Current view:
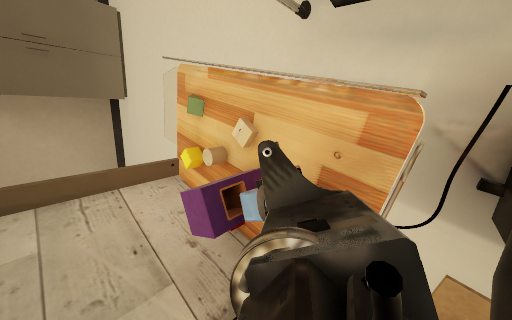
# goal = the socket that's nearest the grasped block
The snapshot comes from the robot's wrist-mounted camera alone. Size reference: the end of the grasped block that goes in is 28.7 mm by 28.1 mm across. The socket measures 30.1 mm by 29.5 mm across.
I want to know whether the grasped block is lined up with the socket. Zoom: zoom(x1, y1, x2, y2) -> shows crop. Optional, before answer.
zoom(200, 140, 300, 240)
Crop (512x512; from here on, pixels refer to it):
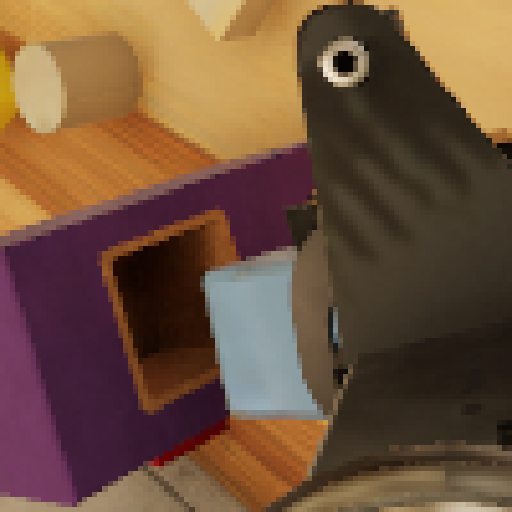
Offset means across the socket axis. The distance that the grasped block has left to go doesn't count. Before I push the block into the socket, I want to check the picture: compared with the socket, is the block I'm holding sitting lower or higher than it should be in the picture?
lower
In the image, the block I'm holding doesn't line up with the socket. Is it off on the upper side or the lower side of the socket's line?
lower
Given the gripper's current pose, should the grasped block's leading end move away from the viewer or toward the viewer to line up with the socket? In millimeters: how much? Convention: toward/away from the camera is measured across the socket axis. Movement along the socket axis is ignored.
5 mm toward
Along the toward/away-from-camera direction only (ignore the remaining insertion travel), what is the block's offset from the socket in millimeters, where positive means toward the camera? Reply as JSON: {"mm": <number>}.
{"mm": -5}
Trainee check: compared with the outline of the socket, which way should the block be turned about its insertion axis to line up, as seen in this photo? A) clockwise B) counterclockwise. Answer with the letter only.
B
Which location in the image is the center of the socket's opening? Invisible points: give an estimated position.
[186, 305]
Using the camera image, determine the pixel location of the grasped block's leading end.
[260, 327]
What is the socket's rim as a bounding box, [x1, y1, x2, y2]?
[109, 218, 255, 401]
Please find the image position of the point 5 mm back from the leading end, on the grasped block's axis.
[278, 326]
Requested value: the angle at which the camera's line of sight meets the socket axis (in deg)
37
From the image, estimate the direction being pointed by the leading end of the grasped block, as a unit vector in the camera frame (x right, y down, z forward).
[-0.72, 0.20, 0.66]
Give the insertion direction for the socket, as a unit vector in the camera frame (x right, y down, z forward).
[-0.68, 0.20, 0.71]
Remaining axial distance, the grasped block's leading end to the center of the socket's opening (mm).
18 mm
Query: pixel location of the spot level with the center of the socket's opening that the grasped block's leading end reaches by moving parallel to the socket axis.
[205, 330]
